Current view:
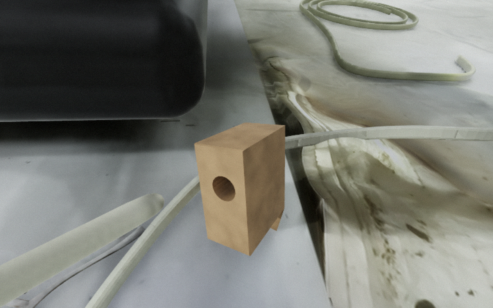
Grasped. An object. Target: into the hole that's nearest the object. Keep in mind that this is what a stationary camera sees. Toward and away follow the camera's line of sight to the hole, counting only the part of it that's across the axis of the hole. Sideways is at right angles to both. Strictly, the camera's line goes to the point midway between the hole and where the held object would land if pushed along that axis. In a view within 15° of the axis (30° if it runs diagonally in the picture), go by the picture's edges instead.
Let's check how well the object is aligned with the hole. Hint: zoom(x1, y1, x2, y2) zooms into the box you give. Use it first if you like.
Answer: zoom(100, 78, 330, 308)
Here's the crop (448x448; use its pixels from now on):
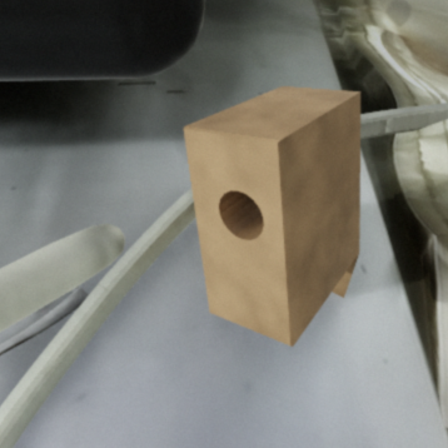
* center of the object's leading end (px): (119, 235)
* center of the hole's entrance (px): (240, 215)
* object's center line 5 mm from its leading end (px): (89, 251)
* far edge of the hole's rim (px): (224, 225)
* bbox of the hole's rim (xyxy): [219, 190, 263, 240]
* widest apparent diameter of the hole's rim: 54 px
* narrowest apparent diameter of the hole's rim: 38 px
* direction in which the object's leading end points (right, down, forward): [0.62, -0.34, 0.71]
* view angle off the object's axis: 69°

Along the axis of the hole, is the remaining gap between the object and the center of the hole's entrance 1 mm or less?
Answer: no
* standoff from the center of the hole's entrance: 21.2 mm
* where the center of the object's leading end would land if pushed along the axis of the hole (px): (208, 182)

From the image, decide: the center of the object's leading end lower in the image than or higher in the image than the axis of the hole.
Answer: higher

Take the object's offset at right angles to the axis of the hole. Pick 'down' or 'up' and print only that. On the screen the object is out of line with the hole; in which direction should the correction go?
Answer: down

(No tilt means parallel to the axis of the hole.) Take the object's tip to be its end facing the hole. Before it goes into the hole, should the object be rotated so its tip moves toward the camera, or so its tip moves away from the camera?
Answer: It should be rotated so its tip moves away from the camera.

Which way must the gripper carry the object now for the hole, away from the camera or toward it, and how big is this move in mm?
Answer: Toward the camera, 2.3 mm.

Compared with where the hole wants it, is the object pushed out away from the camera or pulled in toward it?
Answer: Pushed out
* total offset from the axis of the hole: 9.2 mm
